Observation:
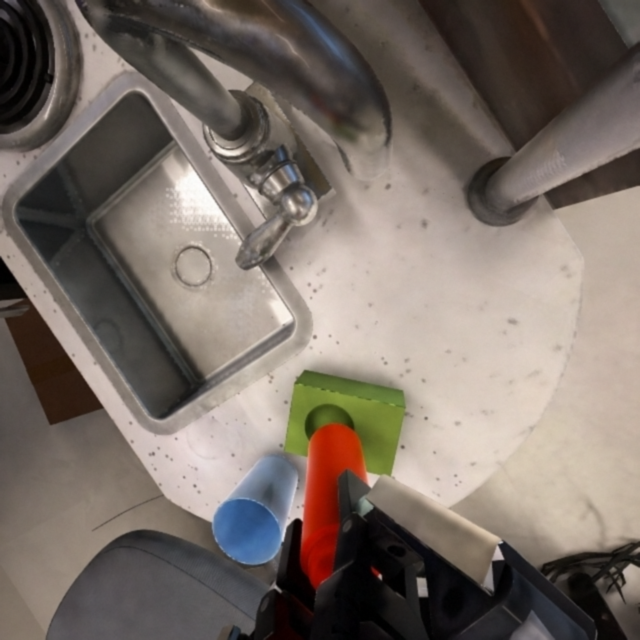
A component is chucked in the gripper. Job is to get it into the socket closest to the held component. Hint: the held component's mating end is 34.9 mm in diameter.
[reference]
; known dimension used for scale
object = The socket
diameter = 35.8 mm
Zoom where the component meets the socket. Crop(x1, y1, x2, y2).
crop(270, 360, 400, 490)
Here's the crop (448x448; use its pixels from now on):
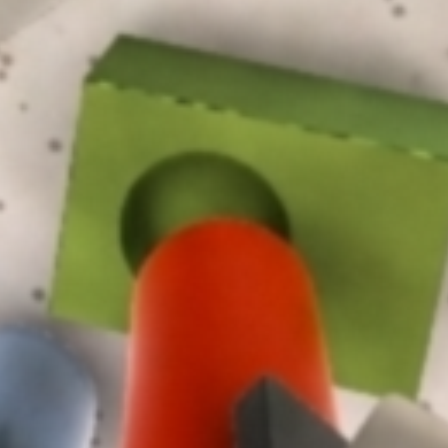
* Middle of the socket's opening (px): (204, 235)
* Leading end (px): (223, 301)
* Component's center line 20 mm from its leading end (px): (228, 357)
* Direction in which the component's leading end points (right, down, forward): [0.00, -0.13, 0.99]
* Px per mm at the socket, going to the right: 5.0
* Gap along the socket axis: 16.6 mm
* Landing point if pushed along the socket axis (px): (234, 261)
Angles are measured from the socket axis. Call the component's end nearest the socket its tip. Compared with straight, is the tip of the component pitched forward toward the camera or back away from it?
The tip is pitched back away from the camera.
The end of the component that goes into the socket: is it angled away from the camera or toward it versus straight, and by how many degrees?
Away from the camera, 4°
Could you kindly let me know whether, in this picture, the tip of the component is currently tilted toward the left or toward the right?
The tip is tilted toward the left.
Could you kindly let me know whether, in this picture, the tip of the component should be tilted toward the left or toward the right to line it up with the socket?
The tip should be tilted toward the right.
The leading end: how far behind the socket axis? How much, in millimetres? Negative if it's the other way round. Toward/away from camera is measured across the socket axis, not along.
3.0
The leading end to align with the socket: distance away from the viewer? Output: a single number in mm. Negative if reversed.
-3.0
